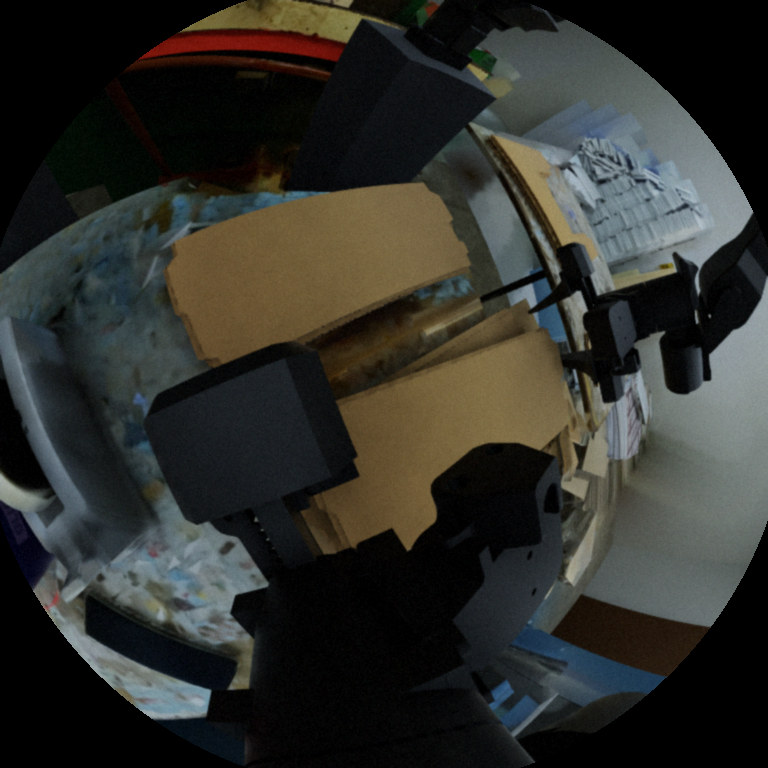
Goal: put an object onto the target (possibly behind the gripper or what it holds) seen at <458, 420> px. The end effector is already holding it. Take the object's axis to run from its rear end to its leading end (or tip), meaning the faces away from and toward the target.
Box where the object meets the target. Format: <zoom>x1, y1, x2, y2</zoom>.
<zoom>150, 330, 580, 760</zoom>
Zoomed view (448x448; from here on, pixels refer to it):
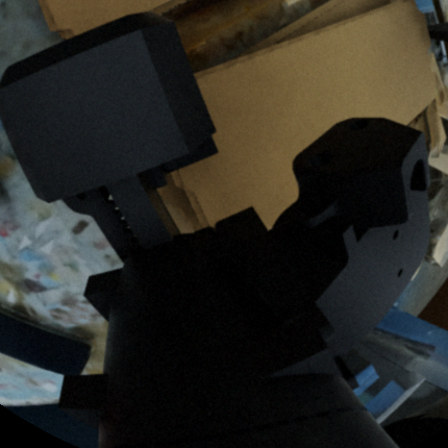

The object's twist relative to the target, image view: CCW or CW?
CW

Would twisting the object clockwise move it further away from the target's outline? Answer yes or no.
Yes

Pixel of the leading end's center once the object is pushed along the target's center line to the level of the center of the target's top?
[329, 94]

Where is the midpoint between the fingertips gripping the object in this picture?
[178, 192]

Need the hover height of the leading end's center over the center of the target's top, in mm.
20.7

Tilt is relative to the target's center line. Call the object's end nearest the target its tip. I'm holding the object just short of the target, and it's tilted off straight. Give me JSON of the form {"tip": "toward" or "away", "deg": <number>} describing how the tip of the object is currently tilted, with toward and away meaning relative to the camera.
{"tip": "away", "deg": 1.8}

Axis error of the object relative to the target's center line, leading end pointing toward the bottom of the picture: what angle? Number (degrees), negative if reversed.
0.1

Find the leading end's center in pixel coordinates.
[346, 95]

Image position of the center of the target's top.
[321, 94]

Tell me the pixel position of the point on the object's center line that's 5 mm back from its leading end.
[350, 95]

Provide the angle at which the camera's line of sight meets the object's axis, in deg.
45.5

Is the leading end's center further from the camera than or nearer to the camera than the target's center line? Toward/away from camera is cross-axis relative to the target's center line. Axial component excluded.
Further

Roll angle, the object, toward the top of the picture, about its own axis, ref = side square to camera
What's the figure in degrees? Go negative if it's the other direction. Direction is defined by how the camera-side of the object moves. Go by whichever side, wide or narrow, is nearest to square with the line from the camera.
-23.5

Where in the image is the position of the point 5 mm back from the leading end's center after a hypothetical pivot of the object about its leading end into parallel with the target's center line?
[350, 95]

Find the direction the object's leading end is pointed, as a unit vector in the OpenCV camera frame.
[-0.43, 0.08, 0.90]

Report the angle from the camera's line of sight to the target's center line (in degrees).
42.4
